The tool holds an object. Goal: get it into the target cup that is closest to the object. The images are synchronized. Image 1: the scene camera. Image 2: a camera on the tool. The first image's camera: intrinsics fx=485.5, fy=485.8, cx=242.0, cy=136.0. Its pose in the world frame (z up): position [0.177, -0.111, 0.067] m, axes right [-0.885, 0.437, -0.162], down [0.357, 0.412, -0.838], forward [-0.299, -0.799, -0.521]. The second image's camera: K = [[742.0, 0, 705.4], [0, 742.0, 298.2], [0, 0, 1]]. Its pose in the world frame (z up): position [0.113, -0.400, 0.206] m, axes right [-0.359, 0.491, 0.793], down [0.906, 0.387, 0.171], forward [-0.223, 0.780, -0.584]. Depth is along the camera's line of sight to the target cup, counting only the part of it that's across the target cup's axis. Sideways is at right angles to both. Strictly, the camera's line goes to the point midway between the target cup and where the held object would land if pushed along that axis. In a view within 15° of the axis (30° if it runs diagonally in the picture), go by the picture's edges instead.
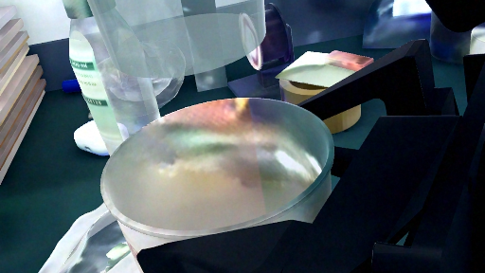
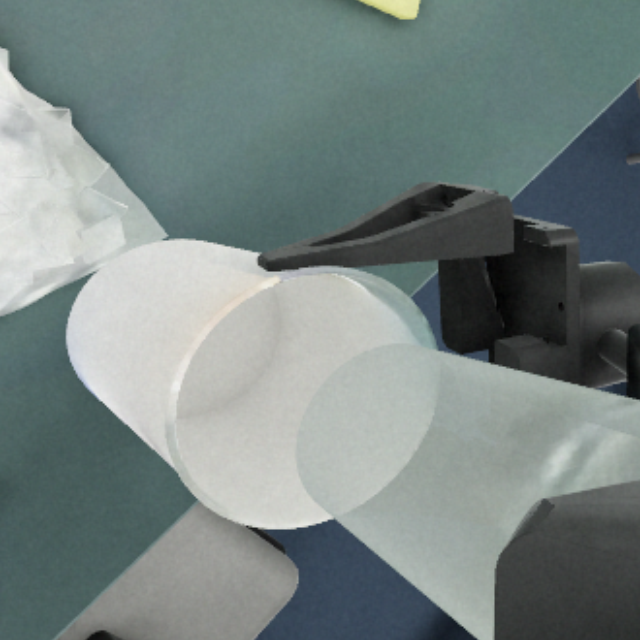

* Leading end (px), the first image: (188, 41)
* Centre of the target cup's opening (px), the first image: (216, 153)
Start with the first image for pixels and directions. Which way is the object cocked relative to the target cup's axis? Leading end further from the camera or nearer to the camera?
Further
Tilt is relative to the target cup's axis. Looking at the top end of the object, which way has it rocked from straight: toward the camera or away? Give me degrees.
Toward the camera, 2°
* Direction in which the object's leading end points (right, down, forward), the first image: [0.15, 0.82, 0.55]
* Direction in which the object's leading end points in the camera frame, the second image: [-0.81, -0.18, 0.56]
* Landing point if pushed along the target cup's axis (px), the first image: (213, 148)
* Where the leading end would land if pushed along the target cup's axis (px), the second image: (314, 393)
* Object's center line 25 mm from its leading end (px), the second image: (438, 455)
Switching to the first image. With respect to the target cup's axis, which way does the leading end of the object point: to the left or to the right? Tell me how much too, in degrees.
1° left
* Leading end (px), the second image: (386, 430)
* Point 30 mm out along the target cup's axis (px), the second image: (371, 422)
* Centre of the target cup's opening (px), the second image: (323, 397)
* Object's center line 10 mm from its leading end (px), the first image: (182, 13)
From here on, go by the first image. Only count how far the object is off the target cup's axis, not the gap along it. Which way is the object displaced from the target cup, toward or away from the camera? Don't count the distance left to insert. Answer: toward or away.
away
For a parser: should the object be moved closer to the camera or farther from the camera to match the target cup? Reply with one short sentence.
It should be moved closer to the camera.
